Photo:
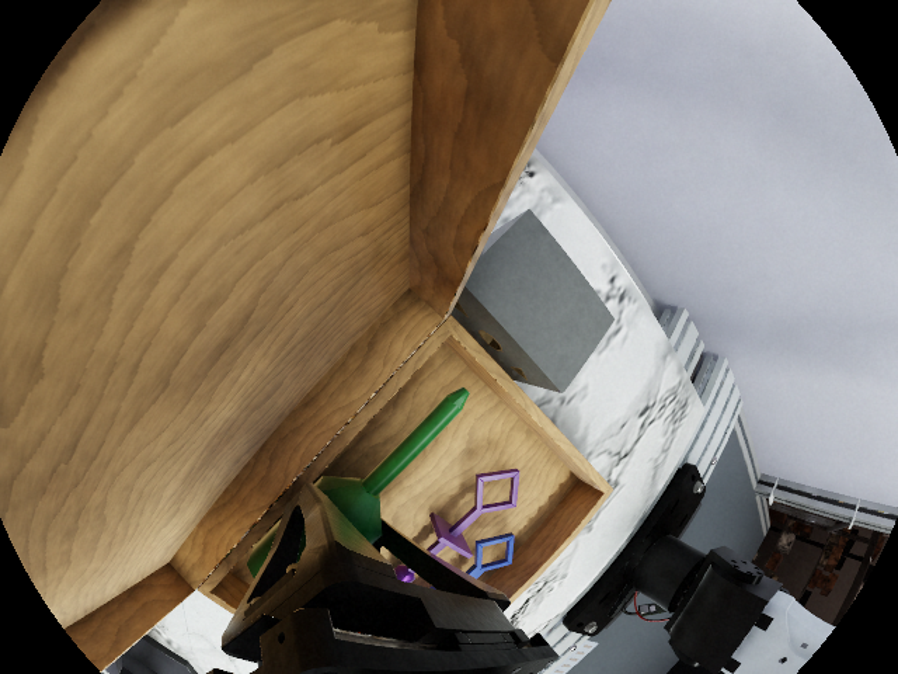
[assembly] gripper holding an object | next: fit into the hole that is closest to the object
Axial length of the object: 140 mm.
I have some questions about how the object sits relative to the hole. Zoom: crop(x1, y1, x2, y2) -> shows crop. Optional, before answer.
crop(410, 290, 570, 450)
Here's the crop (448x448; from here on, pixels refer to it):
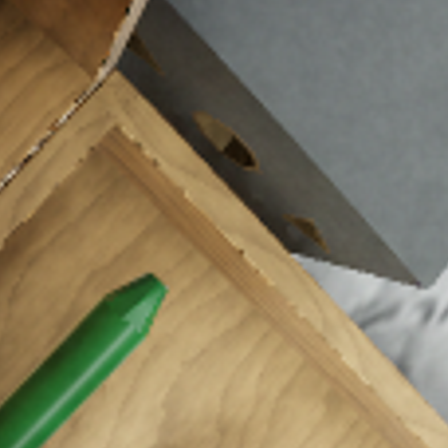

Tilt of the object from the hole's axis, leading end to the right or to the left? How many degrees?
2 deg right

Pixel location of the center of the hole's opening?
(226, 142)

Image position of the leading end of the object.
(159, 279)

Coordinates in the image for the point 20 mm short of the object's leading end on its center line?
(69, 374)

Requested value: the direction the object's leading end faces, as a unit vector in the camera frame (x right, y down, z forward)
[0.69, -0.72, 0.11]

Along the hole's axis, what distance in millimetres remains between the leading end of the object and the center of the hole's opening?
22.5 mm

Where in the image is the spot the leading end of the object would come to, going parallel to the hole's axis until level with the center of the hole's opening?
(252, 171)
